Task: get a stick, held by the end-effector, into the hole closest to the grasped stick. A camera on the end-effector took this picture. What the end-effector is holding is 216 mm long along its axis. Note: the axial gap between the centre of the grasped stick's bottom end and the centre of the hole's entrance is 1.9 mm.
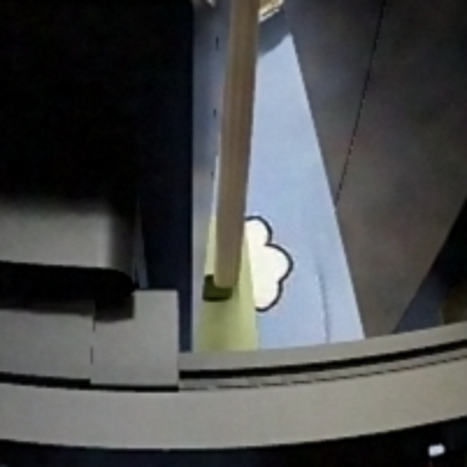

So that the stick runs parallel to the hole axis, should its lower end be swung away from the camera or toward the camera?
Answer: Away

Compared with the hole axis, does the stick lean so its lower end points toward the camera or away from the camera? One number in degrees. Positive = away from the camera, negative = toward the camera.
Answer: -4

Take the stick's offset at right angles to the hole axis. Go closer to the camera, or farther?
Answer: Closer.

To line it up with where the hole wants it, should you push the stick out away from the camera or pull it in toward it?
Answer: Pull in
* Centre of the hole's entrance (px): (215, 287)
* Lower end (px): (226, 278)
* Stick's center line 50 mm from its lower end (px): (234, 161)
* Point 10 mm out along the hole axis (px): (216, 270)
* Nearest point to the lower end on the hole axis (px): (216, 284)
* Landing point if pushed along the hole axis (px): (226, 281)
